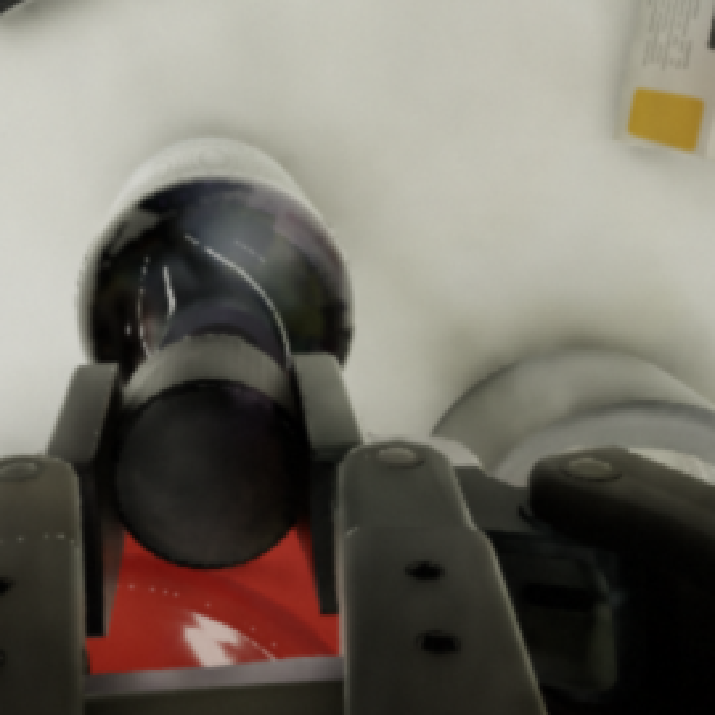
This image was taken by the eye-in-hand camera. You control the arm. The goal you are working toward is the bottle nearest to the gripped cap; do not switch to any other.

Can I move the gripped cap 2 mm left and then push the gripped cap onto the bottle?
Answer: Not yet. That move goes the wrong way. Move the gripped cap 2 mm right. Then slide it straight on.

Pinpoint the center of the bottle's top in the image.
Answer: (219, 369)

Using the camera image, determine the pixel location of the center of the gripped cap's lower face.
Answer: (209, 422)

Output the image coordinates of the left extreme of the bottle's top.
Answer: (154, 372)

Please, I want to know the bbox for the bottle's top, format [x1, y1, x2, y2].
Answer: [154, 307, 283, 430]

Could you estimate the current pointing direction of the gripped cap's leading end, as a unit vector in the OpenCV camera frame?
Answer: [-0.03, -0.14, 0.99]

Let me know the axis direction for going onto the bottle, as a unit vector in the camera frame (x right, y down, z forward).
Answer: [-0.03, -0.16, 0.99]

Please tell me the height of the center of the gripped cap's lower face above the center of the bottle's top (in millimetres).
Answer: 24

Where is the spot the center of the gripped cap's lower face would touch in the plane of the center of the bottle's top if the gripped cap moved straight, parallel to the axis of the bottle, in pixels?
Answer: (207, 371)

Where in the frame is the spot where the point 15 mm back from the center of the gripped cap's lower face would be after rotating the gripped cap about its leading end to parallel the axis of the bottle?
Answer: (210, 462)
